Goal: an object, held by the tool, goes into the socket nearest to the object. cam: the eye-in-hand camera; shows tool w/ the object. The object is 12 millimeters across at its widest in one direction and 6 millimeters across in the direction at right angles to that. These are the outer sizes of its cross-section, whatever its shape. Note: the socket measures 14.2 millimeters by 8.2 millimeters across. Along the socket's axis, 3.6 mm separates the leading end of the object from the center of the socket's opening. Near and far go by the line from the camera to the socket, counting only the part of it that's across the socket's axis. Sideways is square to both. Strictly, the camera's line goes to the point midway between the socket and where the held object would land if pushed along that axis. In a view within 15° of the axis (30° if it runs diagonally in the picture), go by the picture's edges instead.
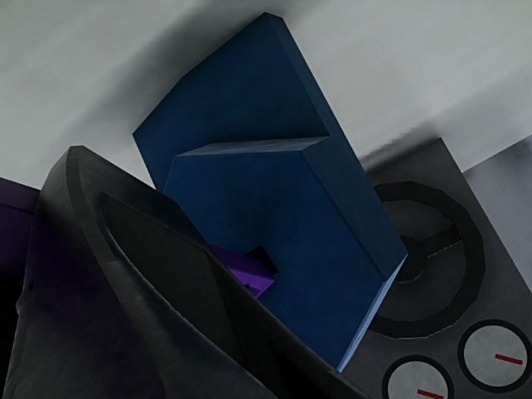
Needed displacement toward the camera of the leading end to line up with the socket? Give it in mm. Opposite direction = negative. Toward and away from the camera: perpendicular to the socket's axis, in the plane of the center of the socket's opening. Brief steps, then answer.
Leading end at (250, 288), socket at (248, 273)
Gap along the axis ≈ 3.6 mm
Pushed straight in, it lands at (257, 282)
Its miss has a component of 1.8 px toward the camera
Scale that way ≈ 3.58 px/mm
Offset = 1.8 / 3.58 = 0.5 mm
Answer: -0.5
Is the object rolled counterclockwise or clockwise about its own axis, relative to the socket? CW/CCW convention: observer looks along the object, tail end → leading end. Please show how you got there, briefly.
Across its leading end, its midline runs from (231, 306) to (268, 270)
Matched to the socket, that would run from (228, 299) to (272, 276)
So it's rolled about 15° counterclockwise
Answer: Counterclockwise
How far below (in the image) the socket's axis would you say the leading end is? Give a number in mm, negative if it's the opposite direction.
2.7
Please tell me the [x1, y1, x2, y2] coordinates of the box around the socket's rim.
[218, 244, 281, 301]
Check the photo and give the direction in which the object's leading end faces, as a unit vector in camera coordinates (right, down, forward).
[0.50, 0.25, 0.83]
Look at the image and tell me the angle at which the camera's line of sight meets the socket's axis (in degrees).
37
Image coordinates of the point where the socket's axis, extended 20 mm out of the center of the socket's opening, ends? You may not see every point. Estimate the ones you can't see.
(200, 310)
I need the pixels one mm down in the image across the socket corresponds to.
4.4
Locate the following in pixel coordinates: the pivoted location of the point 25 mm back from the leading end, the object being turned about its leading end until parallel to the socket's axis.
(185, 340)
